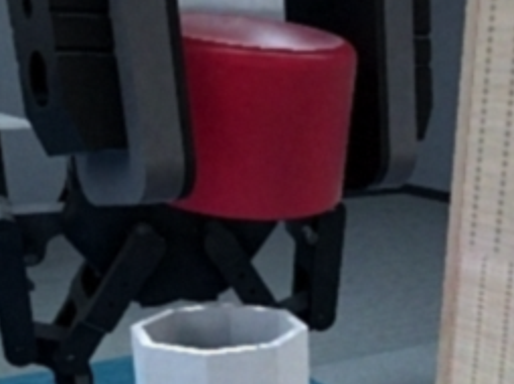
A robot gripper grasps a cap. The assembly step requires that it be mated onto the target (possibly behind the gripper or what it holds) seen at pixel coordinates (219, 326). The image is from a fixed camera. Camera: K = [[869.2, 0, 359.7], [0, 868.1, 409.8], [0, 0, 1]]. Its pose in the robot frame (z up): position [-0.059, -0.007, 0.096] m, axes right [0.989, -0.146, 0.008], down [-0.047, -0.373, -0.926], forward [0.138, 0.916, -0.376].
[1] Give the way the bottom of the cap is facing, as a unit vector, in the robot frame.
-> [-0.09, 0.17, -0.98]
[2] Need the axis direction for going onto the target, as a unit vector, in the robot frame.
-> [0.00, 0.00, -1.00]
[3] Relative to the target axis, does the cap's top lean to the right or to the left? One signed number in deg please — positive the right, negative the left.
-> +5
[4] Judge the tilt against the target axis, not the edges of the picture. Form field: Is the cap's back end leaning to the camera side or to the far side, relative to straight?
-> The back end leans 10° to the camera side.
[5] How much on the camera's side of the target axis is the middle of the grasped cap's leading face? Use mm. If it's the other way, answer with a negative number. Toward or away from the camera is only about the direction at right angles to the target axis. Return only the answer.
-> -13
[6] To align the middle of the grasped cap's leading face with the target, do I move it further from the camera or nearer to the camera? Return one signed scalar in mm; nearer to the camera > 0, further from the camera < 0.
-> +13
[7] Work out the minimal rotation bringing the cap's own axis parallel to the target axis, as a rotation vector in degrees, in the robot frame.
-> [-10, -5, 0]
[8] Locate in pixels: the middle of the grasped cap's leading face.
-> (239, 184)
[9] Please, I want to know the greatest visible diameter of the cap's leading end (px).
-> 207 px
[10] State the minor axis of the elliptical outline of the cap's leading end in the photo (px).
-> 62 px
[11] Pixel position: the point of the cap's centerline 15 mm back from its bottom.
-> (245, 75)
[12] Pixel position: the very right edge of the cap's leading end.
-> (340, 192)
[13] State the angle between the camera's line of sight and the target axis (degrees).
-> 74 degrees
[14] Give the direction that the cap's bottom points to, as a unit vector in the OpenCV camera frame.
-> [-0.12, 0.85, 0.51]
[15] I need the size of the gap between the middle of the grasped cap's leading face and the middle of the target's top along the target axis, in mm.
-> 17 mm
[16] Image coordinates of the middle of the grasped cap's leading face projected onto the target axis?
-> (212, 197)
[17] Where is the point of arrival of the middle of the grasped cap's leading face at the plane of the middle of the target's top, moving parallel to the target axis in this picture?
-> (244, 301)
